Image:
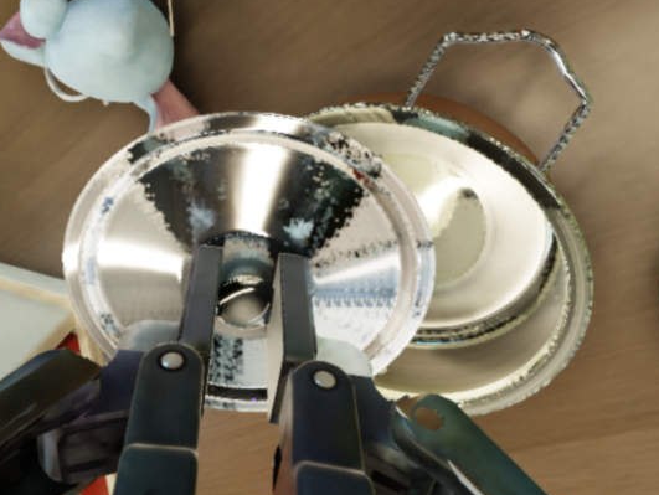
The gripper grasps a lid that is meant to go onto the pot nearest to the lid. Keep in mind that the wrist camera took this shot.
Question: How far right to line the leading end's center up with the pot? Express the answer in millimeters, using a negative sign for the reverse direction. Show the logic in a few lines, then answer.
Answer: Leading end at [246, 277], pot at [382, 277]
Gap along the axis ≈ 16.9 mm
Pushed straight on, it lands at [270, 245]
Its miss has a component of 113.8 px left
Scale that way ≈ 3.61 px/mm
Offset = 113.8 / 3.61 = 31.5 mm
So: 31.5
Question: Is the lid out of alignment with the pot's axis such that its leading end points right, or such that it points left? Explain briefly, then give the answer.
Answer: Leading end at [246, 277]
10 mm back along its center line: [245, 302]
If it were straight, that would be at [231, 299]
The difference has a component of 13.7 px right
At about 3.92 px/mm, that's 13.7 / 3.92 = 3.5 mm
Its tail end leans asin(3.5 / 10) = 20° that way, so its leading end points left
So: left
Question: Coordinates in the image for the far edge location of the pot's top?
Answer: [313, 384]
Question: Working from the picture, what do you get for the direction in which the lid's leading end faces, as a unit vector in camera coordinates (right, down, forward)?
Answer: [0.05, -0.47, 0.88]
